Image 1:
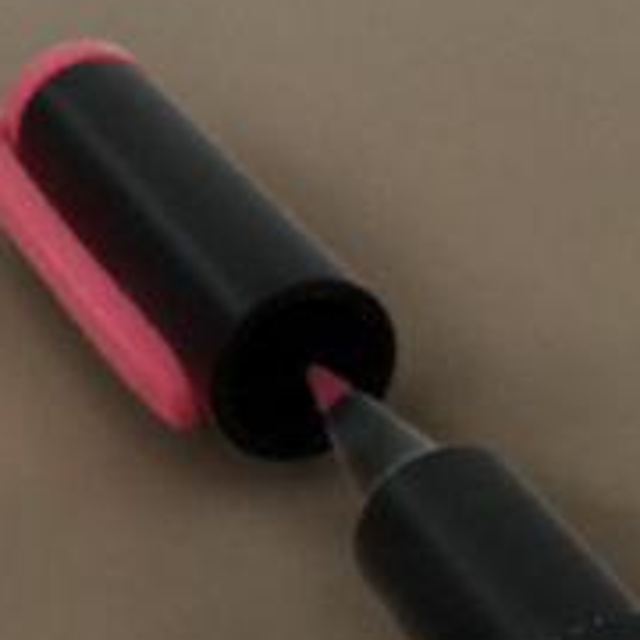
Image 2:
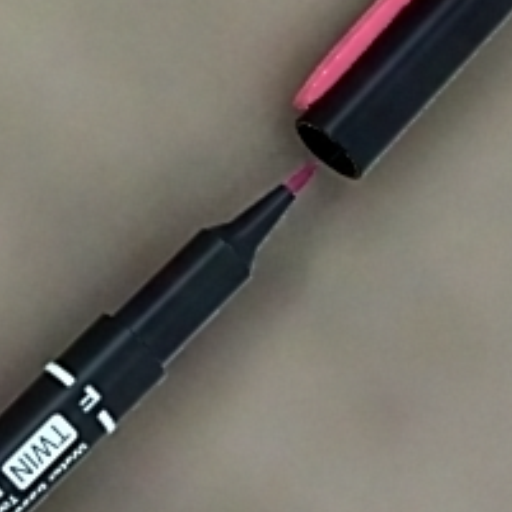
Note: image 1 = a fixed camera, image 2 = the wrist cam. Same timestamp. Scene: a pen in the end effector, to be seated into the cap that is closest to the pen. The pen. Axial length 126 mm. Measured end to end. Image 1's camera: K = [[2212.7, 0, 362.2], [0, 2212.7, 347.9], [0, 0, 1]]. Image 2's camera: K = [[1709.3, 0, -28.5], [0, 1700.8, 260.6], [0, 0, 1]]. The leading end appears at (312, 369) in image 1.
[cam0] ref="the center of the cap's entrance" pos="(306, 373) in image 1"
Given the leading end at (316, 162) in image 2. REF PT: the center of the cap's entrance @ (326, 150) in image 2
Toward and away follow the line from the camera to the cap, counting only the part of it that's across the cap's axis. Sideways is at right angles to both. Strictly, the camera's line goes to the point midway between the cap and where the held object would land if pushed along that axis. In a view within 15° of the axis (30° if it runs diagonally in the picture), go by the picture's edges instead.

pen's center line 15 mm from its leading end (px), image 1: (434, 519)
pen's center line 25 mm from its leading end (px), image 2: (170, 308)
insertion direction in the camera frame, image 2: [0.69, -0.72, 0.10]
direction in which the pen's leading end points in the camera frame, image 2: [0.71, -0.69, 0.14]
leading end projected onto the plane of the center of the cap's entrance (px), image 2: (330, 147)
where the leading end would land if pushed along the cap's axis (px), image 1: (292, 346)
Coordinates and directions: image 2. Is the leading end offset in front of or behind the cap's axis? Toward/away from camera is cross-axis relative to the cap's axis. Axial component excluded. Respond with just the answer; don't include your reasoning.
in front
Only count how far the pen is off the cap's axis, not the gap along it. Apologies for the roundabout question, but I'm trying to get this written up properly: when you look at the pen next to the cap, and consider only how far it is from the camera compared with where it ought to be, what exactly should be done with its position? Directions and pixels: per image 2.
Move it farther from the camera
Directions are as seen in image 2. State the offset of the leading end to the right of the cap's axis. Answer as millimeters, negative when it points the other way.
0
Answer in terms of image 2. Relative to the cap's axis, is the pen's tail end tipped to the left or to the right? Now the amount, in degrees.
1.9° left
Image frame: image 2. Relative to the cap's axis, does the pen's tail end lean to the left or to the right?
left
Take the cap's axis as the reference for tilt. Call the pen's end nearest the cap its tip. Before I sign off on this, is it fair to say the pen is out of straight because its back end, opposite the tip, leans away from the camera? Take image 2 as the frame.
No
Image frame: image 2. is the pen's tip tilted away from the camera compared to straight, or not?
yes
